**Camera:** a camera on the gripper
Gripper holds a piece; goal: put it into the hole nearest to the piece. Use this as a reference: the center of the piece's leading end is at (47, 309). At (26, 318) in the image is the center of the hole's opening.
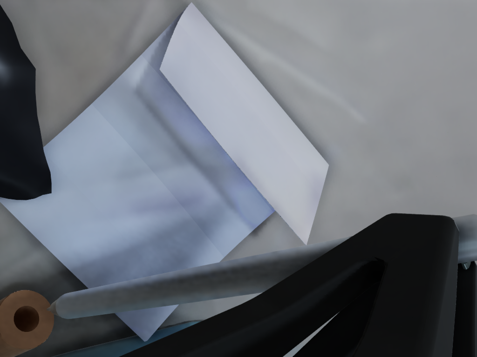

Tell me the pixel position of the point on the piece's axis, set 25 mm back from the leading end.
(91, 302)
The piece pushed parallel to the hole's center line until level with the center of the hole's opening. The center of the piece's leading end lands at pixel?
(9, 329)
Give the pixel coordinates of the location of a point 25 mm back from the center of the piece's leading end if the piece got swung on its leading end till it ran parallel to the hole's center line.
(85, 290)
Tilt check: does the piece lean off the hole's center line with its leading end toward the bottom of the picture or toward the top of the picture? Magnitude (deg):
10° up
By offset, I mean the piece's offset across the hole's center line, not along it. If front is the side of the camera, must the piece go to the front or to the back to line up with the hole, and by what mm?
To the back, 7.9 mm.
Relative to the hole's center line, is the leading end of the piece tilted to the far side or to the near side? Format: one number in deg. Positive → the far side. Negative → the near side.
-1
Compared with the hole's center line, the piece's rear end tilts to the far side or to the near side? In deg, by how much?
1° to the far side
